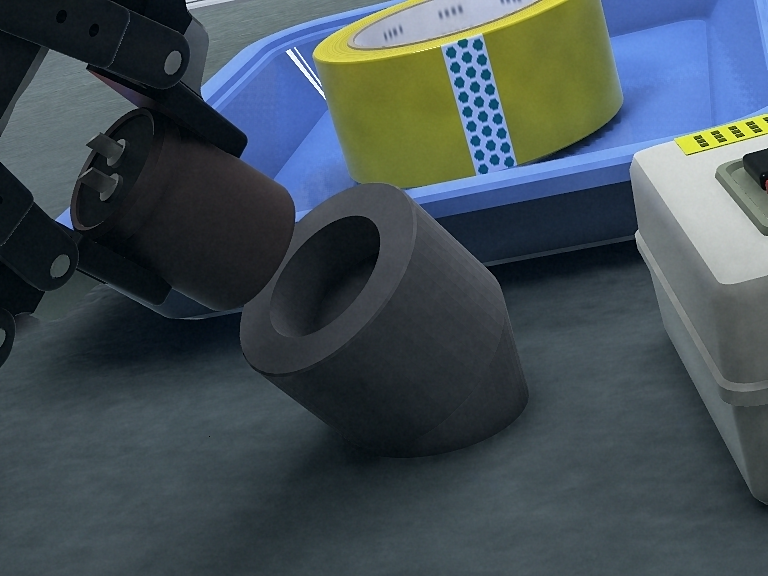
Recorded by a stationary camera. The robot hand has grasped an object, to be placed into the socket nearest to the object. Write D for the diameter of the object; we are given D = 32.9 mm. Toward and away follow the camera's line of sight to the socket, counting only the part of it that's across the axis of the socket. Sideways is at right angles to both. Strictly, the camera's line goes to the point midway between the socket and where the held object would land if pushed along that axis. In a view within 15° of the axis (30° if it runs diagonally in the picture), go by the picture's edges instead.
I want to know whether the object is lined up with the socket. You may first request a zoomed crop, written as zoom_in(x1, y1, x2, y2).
zoom_in(0, 70, 420, 490)
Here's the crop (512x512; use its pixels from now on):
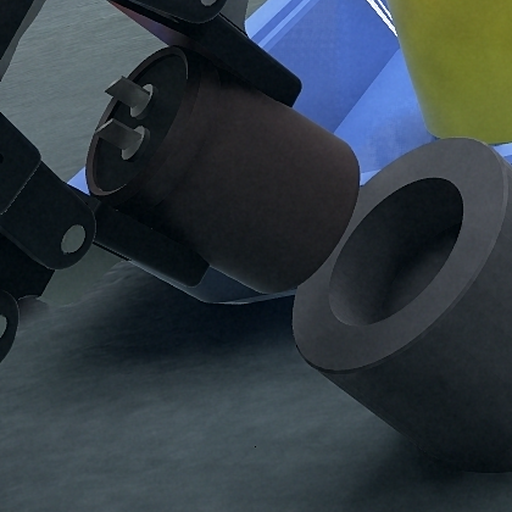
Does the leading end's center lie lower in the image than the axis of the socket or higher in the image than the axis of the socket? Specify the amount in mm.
6.3 mm lower
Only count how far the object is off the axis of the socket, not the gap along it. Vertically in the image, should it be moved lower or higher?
Higher
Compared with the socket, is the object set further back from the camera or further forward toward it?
Further back
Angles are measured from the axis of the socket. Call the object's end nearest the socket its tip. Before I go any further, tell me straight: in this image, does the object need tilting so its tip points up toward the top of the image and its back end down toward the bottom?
No
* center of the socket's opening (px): (394, 250)
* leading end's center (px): (304, 218)
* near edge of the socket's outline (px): (432, 280)
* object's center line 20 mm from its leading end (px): (221, 169)
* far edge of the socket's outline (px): (359, 222)
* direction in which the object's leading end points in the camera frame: [0.71, 0.43, 0.56]
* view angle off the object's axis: 61°
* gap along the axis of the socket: 17.6 mm
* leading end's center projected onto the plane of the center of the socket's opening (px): (365, 268)
